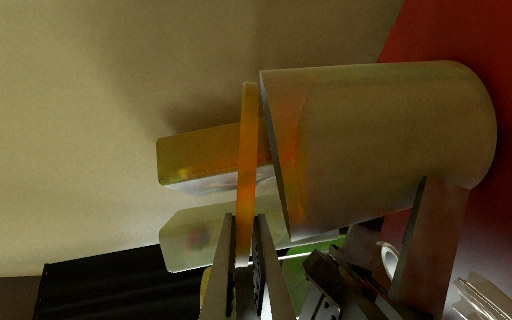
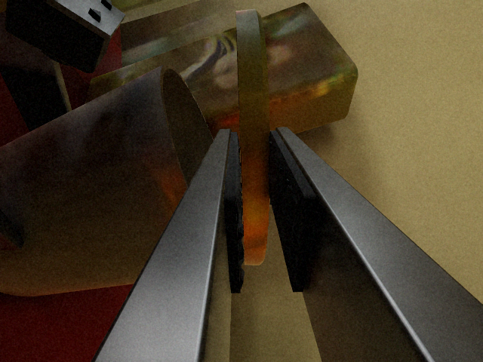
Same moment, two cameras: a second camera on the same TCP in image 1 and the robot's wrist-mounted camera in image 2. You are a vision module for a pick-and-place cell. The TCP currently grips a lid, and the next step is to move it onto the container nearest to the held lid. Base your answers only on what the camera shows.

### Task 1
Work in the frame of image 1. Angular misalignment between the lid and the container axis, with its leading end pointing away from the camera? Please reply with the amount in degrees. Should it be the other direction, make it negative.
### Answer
7

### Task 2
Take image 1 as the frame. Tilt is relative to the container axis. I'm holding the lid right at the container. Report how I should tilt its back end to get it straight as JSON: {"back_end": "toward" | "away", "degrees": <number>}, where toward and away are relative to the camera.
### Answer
{"back_end": "away", "degrees": 7}

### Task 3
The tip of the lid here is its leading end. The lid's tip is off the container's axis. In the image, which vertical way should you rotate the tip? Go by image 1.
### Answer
Up

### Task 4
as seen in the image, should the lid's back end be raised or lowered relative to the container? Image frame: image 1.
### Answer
it should be lowered.
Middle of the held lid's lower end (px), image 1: (250, 175)
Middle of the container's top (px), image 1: (274, 158)
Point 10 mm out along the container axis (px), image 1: (262, 161)
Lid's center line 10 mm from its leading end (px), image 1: (237, 174)
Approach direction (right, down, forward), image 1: [0.98, -0.19, -0.03]
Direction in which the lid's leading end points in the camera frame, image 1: [1.00, 0.05, 0.07]
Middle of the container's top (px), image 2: (213, 175)
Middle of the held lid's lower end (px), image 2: (240, 156)
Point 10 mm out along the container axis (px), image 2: (227, 171)
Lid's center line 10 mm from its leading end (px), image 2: (257, 155)
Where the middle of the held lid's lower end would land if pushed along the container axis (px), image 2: (207, 166)
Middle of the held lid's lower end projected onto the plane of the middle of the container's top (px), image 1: (276, 170)
